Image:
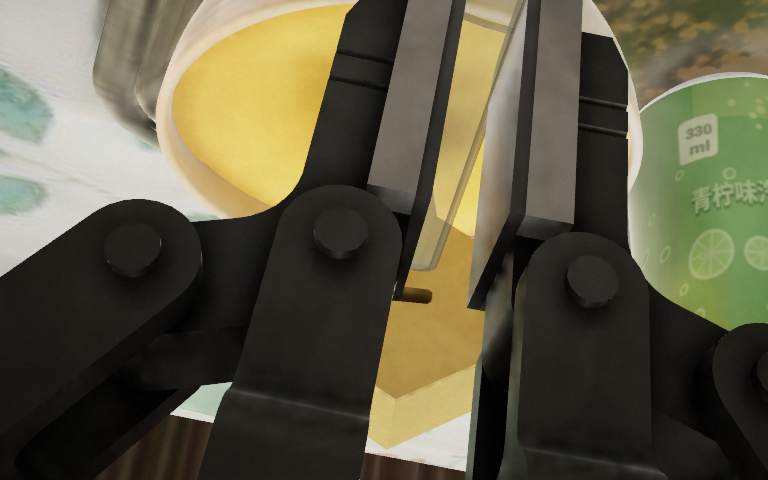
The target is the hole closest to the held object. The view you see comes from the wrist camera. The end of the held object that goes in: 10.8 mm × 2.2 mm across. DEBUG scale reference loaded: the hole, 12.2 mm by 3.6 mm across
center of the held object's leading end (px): (407, 266)
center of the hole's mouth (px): (403, 294)
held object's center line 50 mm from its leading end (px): (454, 122)
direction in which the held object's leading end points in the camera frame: [-0.12, 0.46, 0.88]
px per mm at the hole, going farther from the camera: 4.2
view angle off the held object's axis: 27 degrees

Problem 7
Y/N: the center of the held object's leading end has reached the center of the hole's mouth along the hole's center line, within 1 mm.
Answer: no
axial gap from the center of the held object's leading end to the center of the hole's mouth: 15.6 mm
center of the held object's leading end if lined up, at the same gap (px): (409, 259)
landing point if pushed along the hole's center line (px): (402, 300)

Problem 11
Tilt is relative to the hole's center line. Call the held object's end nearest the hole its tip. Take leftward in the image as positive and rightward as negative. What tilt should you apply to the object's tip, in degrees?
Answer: -4°

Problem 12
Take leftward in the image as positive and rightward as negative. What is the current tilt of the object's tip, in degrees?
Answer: 4°

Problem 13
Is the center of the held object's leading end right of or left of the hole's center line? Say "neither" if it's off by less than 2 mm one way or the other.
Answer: neither

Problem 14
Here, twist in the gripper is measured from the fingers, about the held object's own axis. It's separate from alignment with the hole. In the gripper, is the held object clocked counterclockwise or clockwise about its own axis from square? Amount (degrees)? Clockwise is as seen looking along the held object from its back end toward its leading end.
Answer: clockwise, 8 degrees

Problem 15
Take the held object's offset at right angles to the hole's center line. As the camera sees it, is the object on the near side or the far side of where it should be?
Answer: the near side

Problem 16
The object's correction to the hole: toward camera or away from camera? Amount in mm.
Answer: Away from camera, 1.6 mm.

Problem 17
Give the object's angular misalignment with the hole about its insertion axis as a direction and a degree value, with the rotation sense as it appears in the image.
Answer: clockwise 12 deg

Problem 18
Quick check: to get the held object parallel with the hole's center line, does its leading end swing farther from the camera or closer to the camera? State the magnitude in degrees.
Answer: closer, 1 degree

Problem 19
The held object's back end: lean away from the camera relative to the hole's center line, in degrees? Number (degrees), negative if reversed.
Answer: -1
